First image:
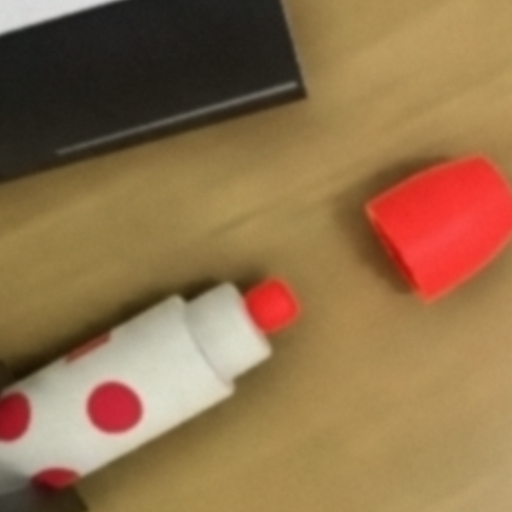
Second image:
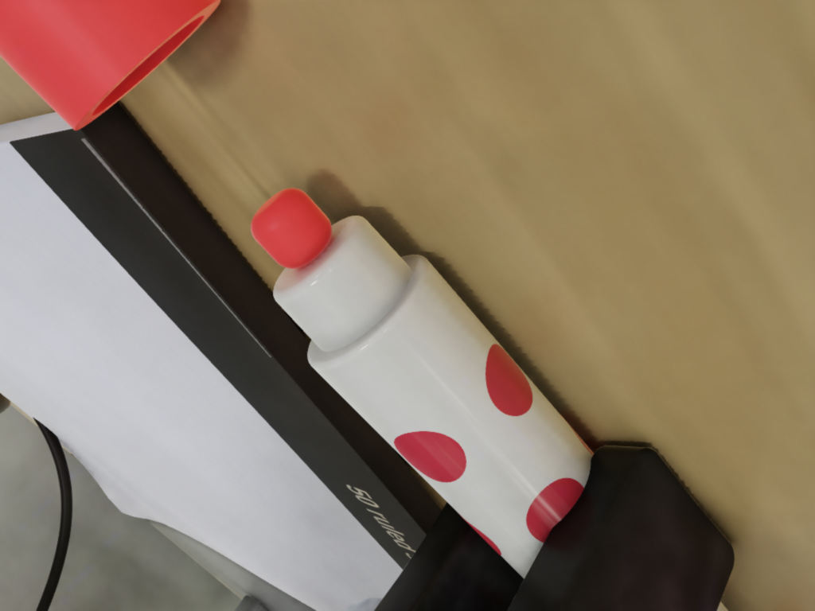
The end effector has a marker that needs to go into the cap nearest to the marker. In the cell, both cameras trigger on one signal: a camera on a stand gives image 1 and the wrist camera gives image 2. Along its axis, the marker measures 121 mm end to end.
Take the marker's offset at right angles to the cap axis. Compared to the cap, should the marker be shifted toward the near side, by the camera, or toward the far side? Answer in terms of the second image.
Toward the near side, 3.1 mm.
